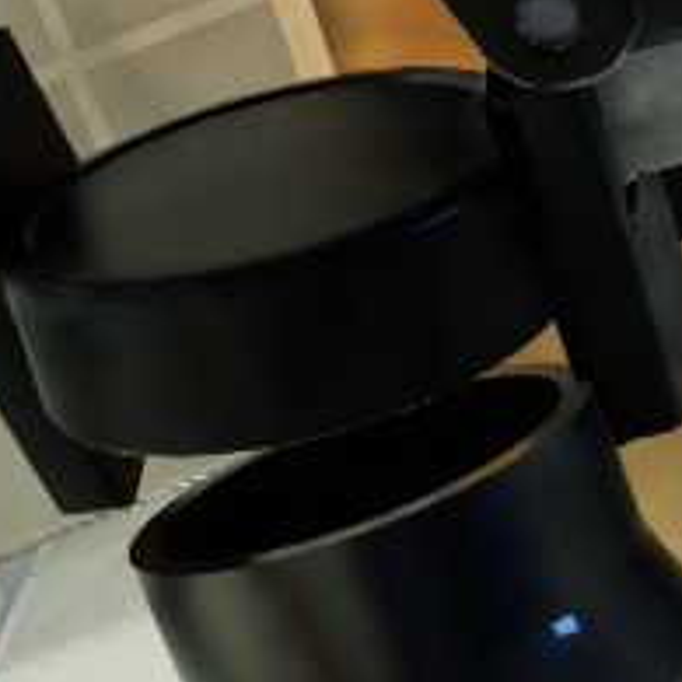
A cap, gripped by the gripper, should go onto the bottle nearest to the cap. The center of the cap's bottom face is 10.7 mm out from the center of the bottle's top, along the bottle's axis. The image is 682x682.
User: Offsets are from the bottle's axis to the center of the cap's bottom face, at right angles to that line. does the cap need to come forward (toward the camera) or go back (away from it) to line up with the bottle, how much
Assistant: forward, 5.1 mm

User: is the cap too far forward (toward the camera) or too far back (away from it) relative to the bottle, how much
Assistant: too far back, 5.1 mm

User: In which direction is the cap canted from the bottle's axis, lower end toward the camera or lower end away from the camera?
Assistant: Away

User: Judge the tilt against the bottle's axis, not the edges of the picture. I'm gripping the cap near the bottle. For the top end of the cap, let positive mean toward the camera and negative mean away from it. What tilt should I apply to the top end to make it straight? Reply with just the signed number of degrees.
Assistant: -11

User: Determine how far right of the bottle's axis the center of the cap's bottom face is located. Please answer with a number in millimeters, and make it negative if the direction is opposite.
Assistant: 0.5

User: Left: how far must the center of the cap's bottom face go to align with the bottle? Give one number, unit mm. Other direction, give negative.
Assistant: 0.5

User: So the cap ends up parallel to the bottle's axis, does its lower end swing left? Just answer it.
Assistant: No

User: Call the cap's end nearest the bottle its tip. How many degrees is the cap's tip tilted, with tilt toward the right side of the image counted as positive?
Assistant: -6°
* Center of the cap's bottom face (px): (311, 327)
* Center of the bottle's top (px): (358, 463)
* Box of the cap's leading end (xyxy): [45, 215, 579, 460]
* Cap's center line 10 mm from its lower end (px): (279, 213)
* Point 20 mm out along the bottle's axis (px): (266, 231)
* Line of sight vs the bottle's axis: 76°
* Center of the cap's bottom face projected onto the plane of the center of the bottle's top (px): (358, 447)
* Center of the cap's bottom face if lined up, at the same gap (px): (309, 341)
